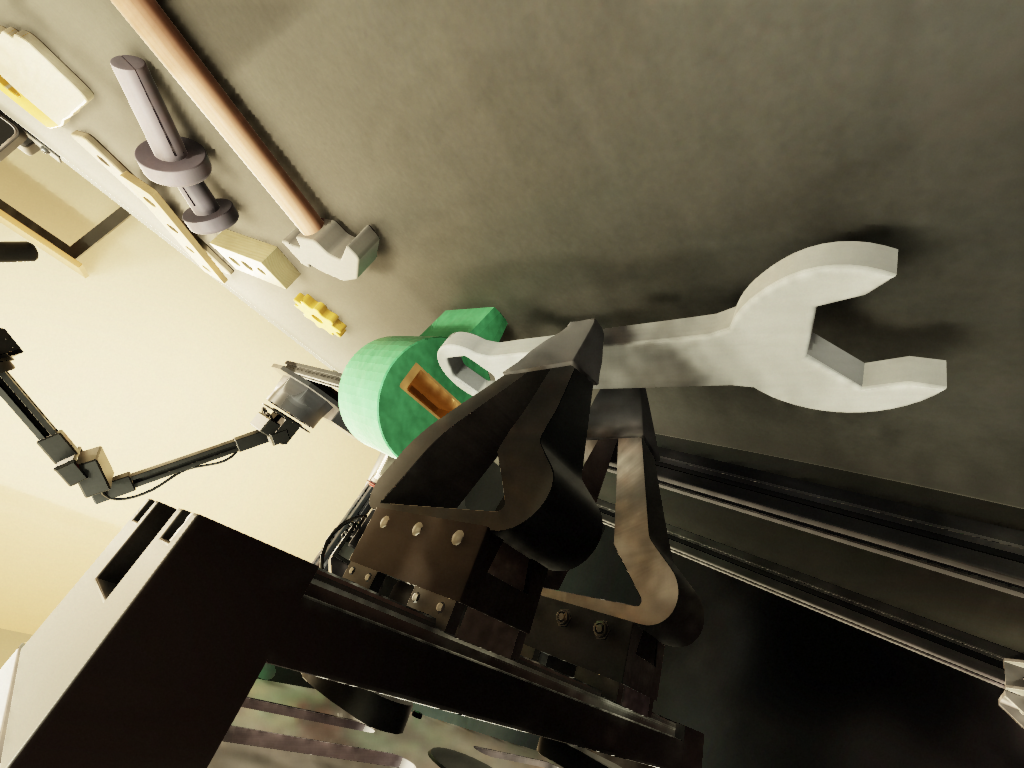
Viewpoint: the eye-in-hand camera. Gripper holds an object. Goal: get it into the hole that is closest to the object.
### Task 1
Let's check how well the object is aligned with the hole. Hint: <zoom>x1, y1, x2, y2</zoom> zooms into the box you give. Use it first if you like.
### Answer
<zoom>280, 240, 730, 690</zoom>
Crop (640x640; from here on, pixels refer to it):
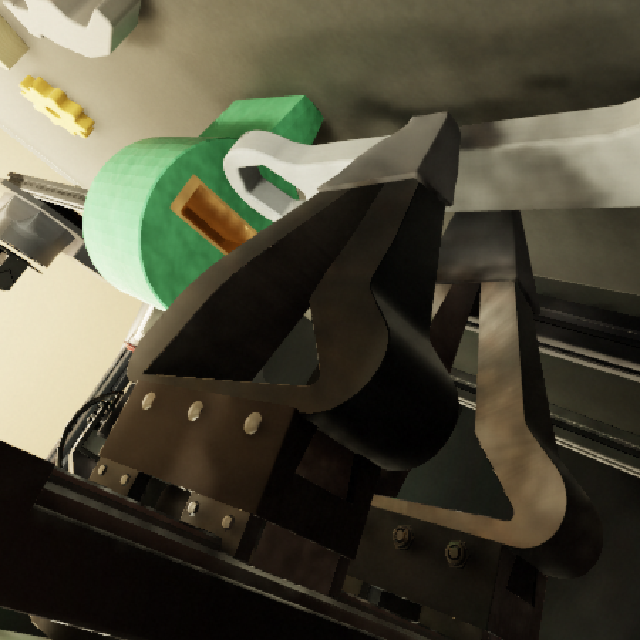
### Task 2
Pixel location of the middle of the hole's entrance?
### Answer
(229, 233)
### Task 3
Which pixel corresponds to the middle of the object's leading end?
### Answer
(246, 187)
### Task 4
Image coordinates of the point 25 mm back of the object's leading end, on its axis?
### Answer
(293, 183)
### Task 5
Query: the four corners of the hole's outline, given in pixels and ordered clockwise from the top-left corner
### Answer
(199, 184), (273, 251), (256, 277), (179, 212)
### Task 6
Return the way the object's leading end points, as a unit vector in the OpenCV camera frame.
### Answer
[-0.69, 0.02, 0.73]
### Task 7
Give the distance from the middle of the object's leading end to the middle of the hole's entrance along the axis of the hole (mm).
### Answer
11
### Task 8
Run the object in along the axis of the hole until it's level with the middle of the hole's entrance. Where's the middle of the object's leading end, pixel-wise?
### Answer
(228, 185)
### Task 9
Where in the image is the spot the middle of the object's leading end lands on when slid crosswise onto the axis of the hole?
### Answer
(246, 237)
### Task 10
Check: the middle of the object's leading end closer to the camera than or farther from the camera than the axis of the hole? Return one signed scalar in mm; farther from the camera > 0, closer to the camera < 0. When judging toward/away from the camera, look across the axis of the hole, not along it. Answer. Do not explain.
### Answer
-4
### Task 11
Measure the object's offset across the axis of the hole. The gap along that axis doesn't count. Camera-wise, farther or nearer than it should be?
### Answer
Nearer
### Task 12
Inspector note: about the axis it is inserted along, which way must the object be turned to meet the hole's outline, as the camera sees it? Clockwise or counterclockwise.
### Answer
counterclockwise
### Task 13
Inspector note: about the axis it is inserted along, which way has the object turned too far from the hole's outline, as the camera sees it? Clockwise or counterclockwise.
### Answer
clockwise
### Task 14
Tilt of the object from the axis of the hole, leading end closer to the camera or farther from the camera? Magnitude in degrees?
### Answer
0°
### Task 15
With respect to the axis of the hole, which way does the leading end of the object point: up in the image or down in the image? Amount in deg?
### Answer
7° down
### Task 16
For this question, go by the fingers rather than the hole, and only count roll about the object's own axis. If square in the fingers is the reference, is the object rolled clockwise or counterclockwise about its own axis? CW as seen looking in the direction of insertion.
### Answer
Clockwise
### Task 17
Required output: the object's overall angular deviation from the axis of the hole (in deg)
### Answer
7
